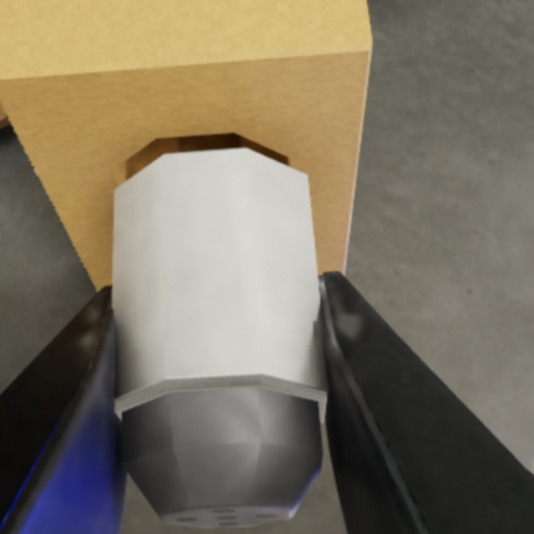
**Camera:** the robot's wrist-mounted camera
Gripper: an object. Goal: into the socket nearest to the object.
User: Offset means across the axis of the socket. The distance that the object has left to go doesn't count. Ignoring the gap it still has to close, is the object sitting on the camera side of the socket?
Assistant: Yes
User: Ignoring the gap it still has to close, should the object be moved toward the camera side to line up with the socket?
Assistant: No
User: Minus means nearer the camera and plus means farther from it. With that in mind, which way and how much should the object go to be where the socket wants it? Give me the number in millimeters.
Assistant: +9 mm
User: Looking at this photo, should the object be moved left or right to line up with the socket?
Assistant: It should be moved left.
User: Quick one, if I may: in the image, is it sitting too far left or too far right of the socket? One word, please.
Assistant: right
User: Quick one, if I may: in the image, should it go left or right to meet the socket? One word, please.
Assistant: left
